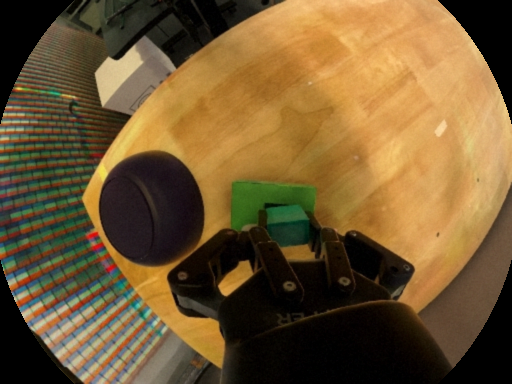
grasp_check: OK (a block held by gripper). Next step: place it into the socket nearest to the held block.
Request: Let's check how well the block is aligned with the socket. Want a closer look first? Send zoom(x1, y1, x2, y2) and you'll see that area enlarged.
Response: zoom(230, 170, 330, 270)
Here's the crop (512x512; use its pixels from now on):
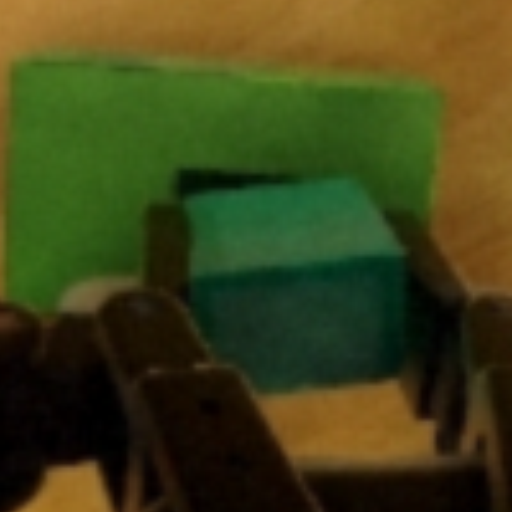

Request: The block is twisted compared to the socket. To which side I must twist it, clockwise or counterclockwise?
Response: Clockwise

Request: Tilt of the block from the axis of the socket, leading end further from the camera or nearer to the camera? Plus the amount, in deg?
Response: nearer, 9.3°

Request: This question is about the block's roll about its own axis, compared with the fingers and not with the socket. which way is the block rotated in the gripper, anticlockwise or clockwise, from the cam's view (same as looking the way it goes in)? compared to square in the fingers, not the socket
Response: anticlockwise

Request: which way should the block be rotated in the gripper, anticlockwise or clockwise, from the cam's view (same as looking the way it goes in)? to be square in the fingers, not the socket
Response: clockwise

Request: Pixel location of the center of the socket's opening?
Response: [256, 241]

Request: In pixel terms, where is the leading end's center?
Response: [273, 245]

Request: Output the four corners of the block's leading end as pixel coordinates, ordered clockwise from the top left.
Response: [180, 191], [358, 173], [361, 294], [192, 312]

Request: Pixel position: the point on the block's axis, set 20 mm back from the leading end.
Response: [287, 294]

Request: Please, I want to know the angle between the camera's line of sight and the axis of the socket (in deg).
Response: 15.2°

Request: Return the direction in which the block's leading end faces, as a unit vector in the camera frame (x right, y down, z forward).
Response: [0.02, -0.28, 0.96]

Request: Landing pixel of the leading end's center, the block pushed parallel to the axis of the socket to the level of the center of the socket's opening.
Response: [273, 236]

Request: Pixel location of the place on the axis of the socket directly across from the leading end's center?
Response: [256, 250]

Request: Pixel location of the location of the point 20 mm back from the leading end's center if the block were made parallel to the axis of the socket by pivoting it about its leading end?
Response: [275, 277]
